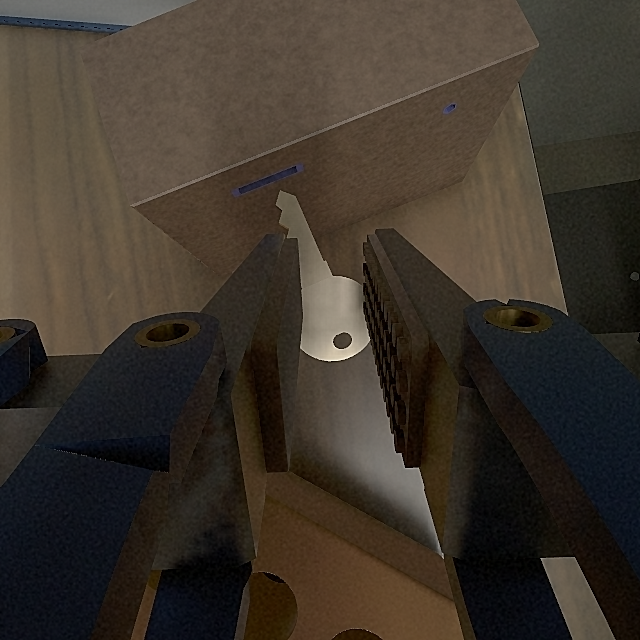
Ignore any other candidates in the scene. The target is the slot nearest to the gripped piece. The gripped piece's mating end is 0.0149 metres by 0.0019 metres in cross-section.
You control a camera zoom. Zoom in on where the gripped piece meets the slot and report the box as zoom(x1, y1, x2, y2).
zoom(140, 80, 490, 430)
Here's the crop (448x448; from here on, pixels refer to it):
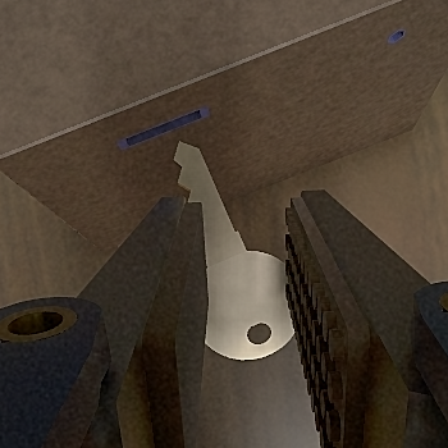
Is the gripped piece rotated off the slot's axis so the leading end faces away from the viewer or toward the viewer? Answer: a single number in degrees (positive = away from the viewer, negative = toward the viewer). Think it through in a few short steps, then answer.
Leading end at (180, 142)
30 mm back along its center line: (237, 281)
If it were straight, that would be at (234, 280)
The difference has a component of 3.0 px away from the viewer
At about 1.02 px/mm, that's 3.0 / 1.02 = 2.9 mm
Its tail end leans asin(2.9 / 30) = 6° that way, so its leading end points toward the viewer
Final answer: -6
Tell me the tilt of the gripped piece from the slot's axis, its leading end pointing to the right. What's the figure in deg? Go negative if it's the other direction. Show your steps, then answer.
Leading end at (180, 142)
30 mm back along its center line: (237, 281)
If it were straight, that would be at (234, 280)
The difference has a component of 1.9 px to the right
At about 5.19 px/mm, that's 1.9 / 5.19 = 0.4 mm
Its tail end leans asin(0.4 / 30) = 1° that way, so its leading end points to the left
Final answer: -1
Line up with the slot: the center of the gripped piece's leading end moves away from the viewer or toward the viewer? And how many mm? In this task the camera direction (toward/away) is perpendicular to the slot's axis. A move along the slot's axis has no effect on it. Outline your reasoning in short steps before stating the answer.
Leading end at (180, 142), slot at (163, 128)
Gap along the axis ≈ 5.6 mm
Pushed straight in, it lands at (171, 117)
Its miss has a component of 7.1 px toward the viewer
Scale that way ≈ 2.5 px/mm
Offset = 7.1 / 2.5 = 2.8 mm
Final answer: away, 2.8 mm
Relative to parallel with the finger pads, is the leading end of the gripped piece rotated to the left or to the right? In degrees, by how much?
left, 20 degrees
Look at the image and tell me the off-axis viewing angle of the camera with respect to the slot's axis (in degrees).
62 degrees
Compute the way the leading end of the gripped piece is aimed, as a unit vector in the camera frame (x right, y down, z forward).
[-0.37, -0.93, 0.06]
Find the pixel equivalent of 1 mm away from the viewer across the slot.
2.4
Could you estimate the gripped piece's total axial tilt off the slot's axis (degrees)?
6 degrees
